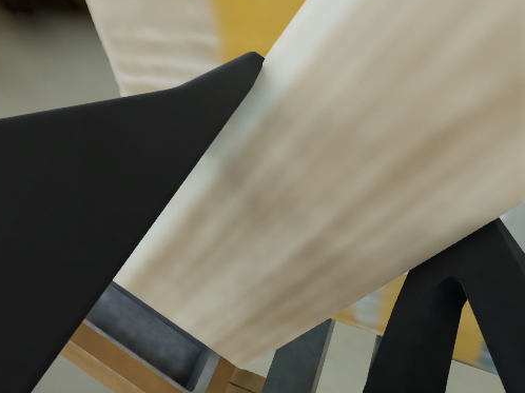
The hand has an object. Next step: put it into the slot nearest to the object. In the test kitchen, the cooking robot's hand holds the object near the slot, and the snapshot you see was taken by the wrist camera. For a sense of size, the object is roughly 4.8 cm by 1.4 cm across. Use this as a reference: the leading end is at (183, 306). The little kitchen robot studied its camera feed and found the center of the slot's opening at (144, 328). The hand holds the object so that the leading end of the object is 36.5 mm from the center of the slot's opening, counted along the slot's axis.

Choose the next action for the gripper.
Swing the object's tail end 6 degrees toward the bottom of the picture and 8 degrees to the near side, pivoting on its leading end. Then push it straight in.

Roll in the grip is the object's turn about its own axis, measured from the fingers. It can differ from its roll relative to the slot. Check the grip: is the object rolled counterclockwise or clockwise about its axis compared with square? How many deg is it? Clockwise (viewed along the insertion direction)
1 degree clockwise

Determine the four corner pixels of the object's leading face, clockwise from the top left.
(129, 244), (255, 332), (242, 372), (106, 278)

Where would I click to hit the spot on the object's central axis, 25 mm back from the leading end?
(222, 269)

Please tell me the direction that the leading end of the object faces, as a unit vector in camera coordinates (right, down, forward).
[-0.42, 0.62, 0.66]

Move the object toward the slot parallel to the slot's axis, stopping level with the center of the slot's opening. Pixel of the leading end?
(146, 328)

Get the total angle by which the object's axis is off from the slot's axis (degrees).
10
